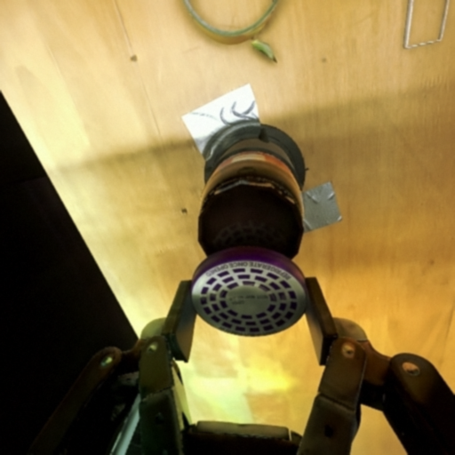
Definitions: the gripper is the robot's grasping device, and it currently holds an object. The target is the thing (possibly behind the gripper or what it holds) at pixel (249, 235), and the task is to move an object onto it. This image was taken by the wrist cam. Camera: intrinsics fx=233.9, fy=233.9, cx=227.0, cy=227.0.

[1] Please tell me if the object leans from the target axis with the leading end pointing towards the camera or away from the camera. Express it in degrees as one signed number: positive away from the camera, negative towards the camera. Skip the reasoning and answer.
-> -7.5

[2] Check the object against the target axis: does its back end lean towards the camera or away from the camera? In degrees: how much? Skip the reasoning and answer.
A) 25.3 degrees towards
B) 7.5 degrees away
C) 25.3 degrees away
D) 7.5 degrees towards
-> B

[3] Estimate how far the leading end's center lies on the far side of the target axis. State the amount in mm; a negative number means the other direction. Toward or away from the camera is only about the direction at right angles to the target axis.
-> +31.3

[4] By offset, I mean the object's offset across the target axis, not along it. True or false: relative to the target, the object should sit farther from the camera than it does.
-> False

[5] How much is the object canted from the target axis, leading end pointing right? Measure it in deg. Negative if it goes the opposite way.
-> -1.0

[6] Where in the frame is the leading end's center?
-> [247, 290]

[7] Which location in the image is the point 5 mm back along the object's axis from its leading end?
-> [247, 297]

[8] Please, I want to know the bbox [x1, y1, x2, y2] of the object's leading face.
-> [191, 245, 306, 324]

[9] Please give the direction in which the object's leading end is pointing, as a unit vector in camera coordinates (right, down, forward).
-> [0.09, -0.55, 0.83]

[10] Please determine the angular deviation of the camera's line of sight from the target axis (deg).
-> 28.0 degrees

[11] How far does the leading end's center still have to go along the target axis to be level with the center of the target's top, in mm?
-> 9.4 mm

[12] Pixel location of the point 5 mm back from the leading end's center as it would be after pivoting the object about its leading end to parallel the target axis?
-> [247, 296]

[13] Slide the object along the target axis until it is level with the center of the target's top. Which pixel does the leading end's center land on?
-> [248, 280]

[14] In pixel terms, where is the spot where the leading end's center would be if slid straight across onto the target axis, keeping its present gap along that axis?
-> [248, 243]
